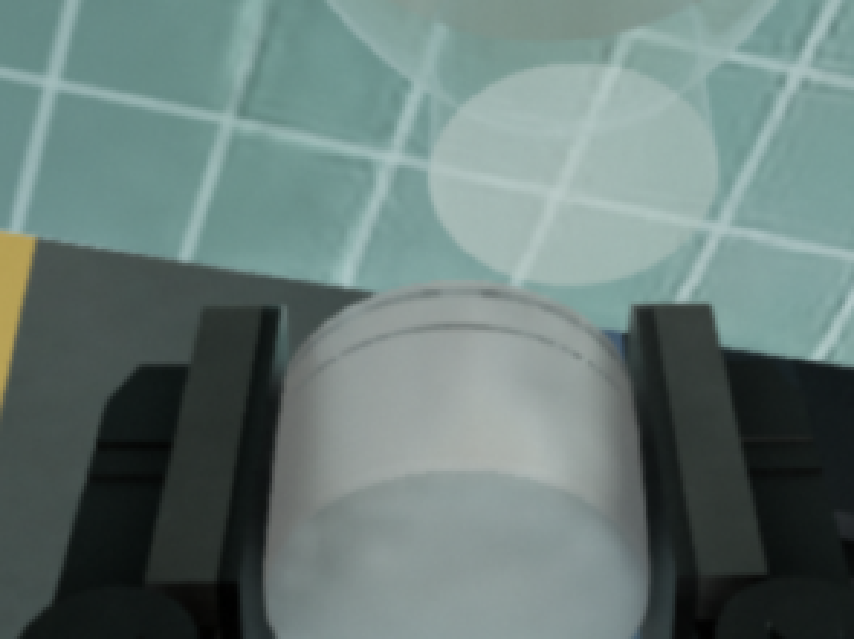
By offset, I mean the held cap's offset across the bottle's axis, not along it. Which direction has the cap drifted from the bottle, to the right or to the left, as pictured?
It has drifted to the left.
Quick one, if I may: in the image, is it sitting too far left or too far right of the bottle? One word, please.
left
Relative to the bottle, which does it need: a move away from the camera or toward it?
toward
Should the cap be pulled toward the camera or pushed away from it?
pulled
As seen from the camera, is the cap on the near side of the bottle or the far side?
far
